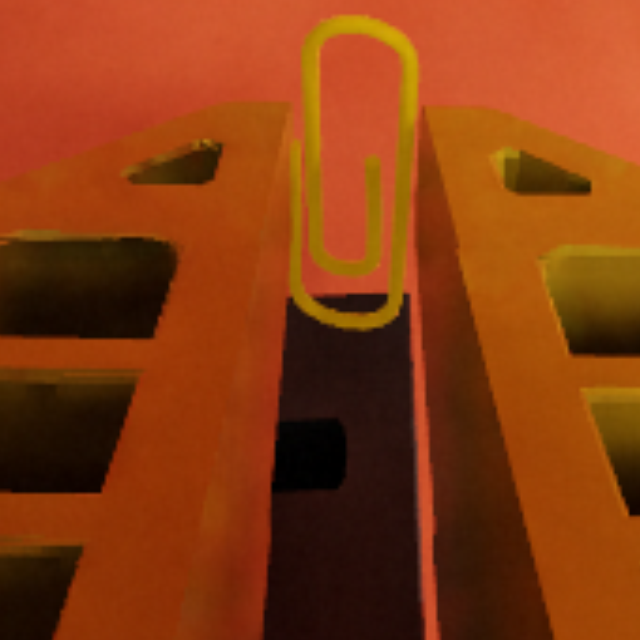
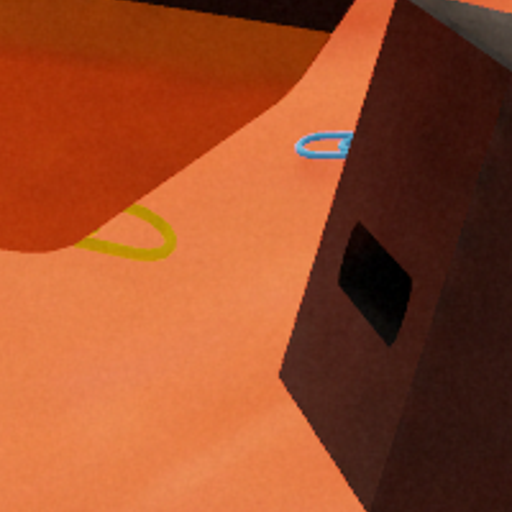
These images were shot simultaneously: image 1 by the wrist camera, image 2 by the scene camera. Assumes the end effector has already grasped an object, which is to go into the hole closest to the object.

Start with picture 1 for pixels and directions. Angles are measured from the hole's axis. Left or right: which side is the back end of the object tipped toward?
Right

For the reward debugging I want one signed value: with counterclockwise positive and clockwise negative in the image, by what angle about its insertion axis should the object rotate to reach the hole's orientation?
10°

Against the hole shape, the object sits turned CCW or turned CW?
CW

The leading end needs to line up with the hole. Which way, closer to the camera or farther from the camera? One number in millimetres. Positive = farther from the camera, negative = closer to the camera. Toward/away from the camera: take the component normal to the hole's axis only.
-1.1

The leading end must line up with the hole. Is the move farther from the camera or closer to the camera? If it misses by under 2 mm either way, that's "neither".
neither

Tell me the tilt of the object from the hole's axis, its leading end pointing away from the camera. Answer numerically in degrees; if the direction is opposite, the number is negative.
1

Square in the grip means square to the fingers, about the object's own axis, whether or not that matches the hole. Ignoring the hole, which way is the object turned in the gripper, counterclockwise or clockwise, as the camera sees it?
It's turned clockwise in the gripper.

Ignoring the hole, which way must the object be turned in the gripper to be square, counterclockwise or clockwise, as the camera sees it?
It must be turned counterclockwise in the gripper.

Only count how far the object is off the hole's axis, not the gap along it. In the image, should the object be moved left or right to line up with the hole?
Left

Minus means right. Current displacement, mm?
-8.1 mm
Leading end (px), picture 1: (345, 325)
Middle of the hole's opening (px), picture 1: (264, 455)
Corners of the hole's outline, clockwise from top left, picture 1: (184, 423), (347, 418), (347, 489), (177, 495)
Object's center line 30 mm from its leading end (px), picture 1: (345, 69)
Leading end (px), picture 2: (176, 239)
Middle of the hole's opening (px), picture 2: (373, 281)
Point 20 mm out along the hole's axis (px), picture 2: (160, 242)
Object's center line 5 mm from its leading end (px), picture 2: (123, 228)
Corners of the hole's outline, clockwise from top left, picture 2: (355, 216), (415, 282), (393, 352), (335, 281)
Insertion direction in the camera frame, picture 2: [0.93, 0.23, 0.28]
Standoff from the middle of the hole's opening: 15.7 mm
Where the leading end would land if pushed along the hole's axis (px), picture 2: (335, 269)
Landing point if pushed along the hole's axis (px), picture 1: (355, 427)

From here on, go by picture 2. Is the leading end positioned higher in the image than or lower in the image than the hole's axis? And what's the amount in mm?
Higher, 0.5 mm
